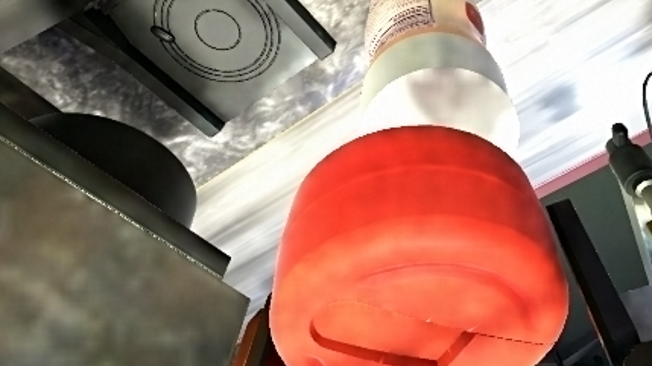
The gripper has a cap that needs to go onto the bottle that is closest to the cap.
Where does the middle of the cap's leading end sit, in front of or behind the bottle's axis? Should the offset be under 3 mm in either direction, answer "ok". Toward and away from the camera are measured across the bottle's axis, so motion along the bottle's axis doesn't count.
In front

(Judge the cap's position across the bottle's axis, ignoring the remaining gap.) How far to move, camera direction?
6.9 mm away from the camera.

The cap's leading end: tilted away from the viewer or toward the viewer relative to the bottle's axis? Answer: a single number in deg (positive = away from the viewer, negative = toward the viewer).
0
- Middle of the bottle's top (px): (439,140)
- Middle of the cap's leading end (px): (414,225)
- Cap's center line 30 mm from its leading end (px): (419,330)
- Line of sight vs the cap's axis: 50°

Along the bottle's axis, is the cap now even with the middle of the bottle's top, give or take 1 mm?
No
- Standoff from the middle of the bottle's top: 46.9 mm
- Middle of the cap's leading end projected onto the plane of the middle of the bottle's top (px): (411,128)
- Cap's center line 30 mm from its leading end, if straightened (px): (417,330)
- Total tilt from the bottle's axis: 1°
